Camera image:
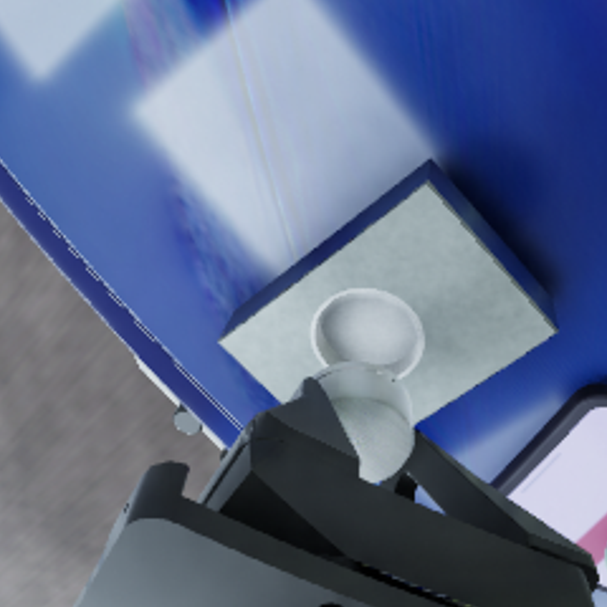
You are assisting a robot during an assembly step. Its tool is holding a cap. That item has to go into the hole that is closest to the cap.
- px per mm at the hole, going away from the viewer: 2.8
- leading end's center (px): [355, 408]
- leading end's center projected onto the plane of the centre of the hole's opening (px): [366, 358]
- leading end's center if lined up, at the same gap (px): [355, 387]
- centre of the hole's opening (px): [366, 338]
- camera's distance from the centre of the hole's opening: 23.6 cm
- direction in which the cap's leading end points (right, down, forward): [-0.03, -0.32, 0.95]
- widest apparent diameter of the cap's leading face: 113 px
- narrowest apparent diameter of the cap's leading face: 90 px
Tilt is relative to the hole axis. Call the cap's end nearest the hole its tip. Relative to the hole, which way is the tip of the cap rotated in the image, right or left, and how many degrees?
Left, 7 degrees
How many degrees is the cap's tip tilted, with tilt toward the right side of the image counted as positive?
-7°
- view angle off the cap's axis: 35 degrees
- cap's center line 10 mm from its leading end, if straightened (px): [350, 430]
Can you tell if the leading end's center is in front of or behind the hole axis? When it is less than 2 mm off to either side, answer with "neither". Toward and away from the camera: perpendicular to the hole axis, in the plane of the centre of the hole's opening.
behind
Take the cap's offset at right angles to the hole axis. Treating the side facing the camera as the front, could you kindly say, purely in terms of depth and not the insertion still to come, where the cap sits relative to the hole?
Behind it
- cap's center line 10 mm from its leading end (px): [355, 430]
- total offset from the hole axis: 7 mm
